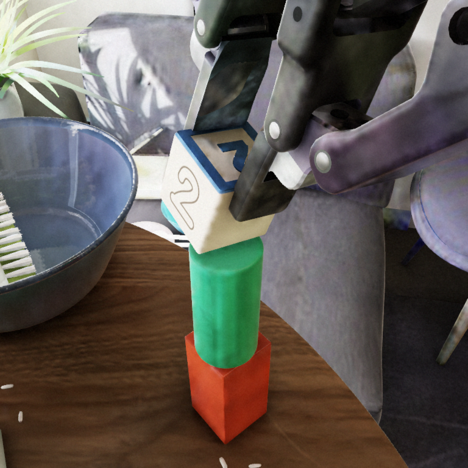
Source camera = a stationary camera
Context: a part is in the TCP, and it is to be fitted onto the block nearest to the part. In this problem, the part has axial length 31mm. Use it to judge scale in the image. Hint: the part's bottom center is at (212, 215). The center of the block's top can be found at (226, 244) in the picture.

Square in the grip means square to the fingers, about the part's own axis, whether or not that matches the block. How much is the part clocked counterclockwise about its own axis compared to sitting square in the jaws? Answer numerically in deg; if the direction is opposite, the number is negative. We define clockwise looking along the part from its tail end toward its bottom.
1.0
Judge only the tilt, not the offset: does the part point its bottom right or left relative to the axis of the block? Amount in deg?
Left, 15.8 degrees
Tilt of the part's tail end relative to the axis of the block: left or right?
Right
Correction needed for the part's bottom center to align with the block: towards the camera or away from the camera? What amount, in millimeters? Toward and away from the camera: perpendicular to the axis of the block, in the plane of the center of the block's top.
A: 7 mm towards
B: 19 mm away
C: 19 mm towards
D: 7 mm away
A
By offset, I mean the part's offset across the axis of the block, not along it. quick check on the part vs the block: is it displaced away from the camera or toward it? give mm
away from the camera, 7 mm
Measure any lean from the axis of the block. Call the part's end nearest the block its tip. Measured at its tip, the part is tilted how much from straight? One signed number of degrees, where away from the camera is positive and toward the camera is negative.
+5.6°
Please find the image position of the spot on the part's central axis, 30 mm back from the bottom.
(234, 155)
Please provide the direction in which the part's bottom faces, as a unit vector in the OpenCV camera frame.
[-0.27, 0.66, 0.70]
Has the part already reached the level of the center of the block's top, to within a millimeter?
No
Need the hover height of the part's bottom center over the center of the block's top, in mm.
9 mm
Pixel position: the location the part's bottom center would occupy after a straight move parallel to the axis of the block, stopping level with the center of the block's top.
(213, 233)
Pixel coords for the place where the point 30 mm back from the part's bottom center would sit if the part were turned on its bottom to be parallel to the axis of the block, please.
(209, 148)
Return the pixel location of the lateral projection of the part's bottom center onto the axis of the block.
(225, 227)
